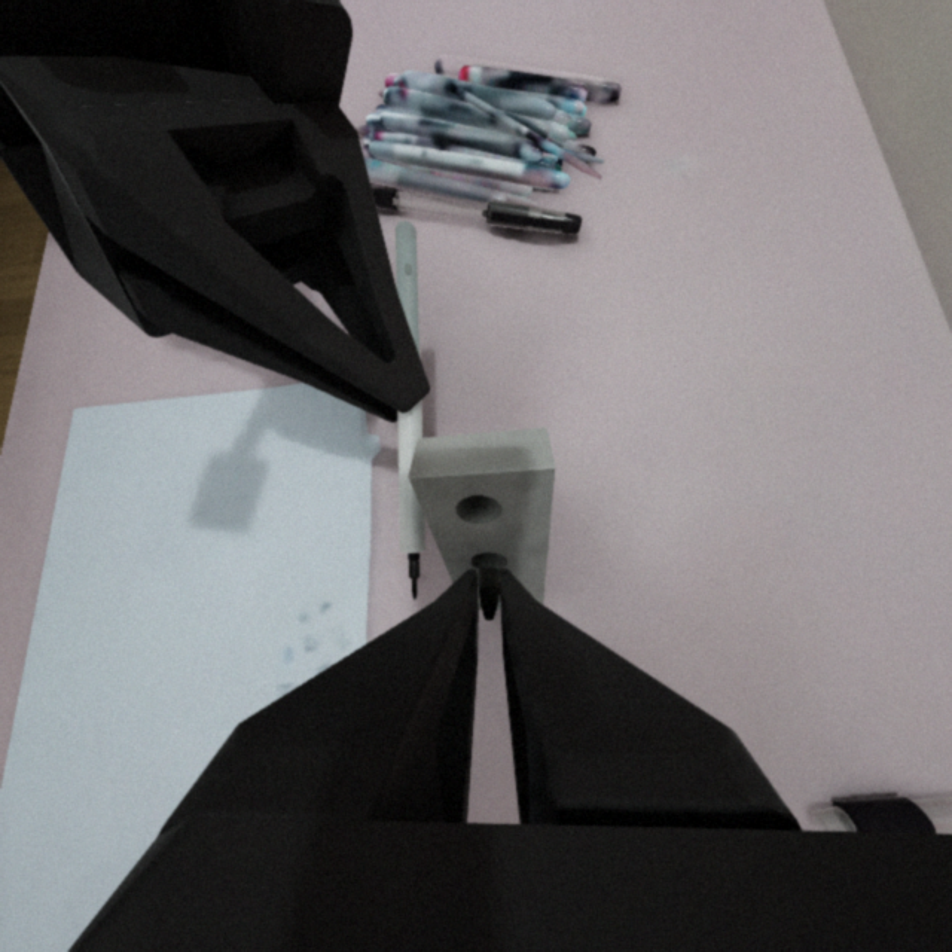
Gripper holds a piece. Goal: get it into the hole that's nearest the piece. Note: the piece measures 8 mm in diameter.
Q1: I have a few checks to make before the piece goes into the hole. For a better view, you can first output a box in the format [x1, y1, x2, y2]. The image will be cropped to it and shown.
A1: [430, 520, 580, 670]
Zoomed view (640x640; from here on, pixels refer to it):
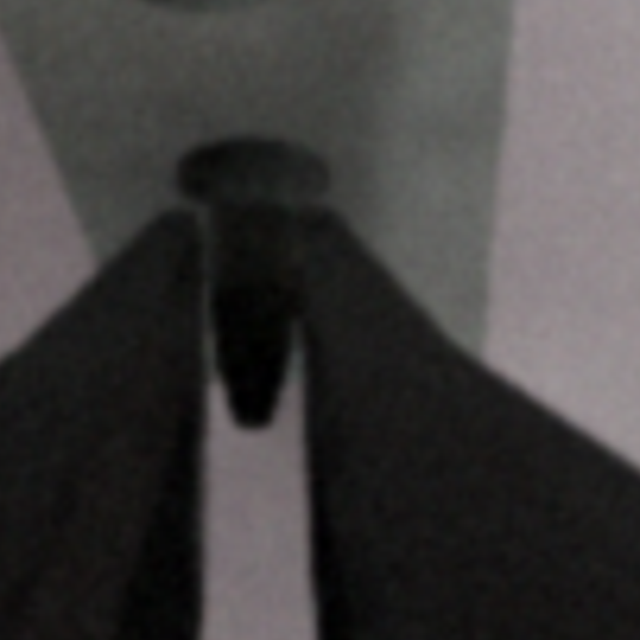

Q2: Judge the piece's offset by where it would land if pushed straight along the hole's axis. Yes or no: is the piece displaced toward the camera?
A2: No

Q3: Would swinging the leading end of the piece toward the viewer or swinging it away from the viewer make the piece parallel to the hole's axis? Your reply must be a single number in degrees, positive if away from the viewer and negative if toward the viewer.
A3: 4.7
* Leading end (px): (252, 218)
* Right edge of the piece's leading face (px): (299, 218)
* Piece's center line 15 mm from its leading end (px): (253, 410)
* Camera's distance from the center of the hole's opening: 10.9 cm
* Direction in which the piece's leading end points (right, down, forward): [0.02, -0.78, 0.63]

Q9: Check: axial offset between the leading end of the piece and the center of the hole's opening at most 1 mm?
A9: Yes
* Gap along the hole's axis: 0.9 mm
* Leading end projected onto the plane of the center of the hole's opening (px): (252, 208)
